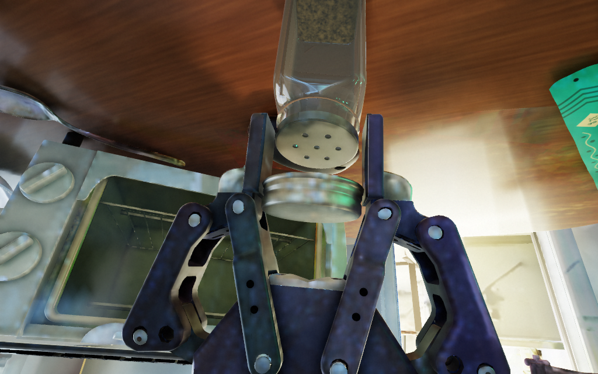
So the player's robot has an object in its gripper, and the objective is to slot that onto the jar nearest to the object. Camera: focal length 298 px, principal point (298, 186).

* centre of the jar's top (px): (316, 148)
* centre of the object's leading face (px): (313, 188)
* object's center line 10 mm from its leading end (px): (312, 210)
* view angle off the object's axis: 74.5°
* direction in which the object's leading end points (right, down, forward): [0.06, -0.96, 0.27]
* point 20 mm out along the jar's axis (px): (314, 183)
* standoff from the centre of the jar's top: 23.7 mm
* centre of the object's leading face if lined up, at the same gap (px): (314, 190)
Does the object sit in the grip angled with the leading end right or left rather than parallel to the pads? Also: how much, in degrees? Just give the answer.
left, 0.3°
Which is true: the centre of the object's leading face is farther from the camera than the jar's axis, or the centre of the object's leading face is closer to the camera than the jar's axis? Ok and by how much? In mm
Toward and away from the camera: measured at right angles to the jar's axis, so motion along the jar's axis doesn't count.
closer, 2.4 mm
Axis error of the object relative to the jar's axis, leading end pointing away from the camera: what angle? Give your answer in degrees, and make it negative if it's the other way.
-10.9
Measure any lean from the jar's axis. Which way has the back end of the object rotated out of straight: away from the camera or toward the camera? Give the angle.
Away from the camera, 10.9°
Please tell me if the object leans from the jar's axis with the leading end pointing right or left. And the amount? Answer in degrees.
right, 0.5°
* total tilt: 10.9°
